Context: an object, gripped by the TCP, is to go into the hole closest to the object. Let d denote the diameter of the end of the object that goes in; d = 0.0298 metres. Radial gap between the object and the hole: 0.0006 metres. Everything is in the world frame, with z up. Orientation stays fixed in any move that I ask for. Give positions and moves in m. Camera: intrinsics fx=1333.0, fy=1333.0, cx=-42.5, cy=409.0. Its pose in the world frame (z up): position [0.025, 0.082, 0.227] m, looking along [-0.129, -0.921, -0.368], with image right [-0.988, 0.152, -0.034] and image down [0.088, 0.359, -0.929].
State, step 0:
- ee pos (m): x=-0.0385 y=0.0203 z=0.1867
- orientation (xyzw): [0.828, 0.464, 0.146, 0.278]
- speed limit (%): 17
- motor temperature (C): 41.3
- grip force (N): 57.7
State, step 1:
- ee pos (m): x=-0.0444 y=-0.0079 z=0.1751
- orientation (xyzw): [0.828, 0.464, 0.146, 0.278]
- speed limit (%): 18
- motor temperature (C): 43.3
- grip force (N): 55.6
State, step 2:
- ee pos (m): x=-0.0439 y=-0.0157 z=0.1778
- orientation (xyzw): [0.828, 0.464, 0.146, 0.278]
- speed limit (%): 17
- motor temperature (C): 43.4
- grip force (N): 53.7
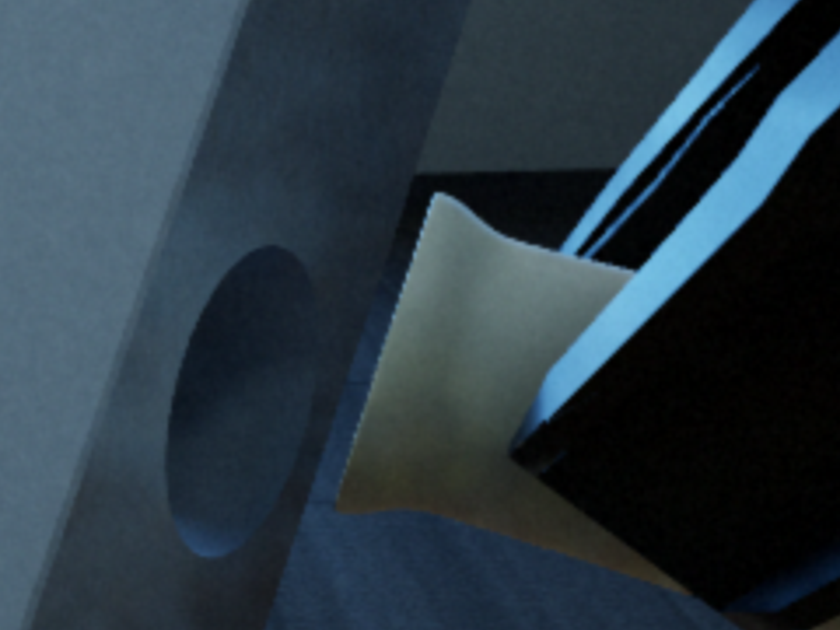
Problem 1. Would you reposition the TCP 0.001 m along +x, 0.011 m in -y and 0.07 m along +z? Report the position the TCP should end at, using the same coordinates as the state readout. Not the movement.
x=-0.0429 y=-0.0267 z=0.2478

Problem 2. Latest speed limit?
17%

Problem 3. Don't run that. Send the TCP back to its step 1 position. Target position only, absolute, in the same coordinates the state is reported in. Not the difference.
x=-0.0444 y=-0.0079 z=0.1751

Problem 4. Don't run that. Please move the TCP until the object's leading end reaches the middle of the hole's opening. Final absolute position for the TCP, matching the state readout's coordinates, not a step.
x=-0.0349 y=-0.0251 z=0.1702
